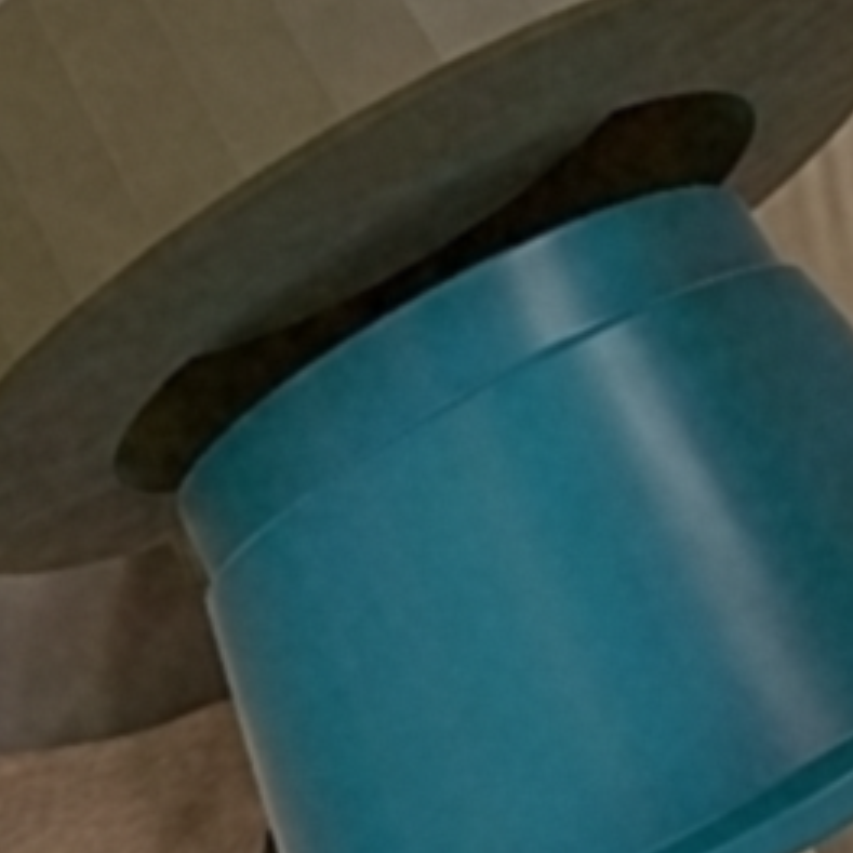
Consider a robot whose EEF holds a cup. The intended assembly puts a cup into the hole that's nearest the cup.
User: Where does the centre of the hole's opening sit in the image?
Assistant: (445, 310)
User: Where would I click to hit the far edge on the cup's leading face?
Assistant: (495, 415)
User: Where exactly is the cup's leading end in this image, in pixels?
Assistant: (466, 367)
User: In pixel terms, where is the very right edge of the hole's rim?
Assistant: (754, 130)
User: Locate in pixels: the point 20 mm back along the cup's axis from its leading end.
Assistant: (580, 574)
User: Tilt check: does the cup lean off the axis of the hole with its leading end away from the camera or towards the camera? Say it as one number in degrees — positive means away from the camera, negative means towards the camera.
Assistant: 1
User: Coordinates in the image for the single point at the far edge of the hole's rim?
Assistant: (478, 370)
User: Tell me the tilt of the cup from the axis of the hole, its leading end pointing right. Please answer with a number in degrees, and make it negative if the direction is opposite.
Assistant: 1
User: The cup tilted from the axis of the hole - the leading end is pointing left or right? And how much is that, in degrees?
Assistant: 1° right
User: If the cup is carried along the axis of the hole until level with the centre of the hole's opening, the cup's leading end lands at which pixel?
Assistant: (441, 323)
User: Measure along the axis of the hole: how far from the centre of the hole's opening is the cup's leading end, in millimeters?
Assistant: 4.5 mm
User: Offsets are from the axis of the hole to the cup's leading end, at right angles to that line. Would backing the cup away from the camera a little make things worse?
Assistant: Yes
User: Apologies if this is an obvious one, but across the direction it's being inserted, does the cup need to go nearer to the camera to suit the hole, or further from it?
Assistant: nearer
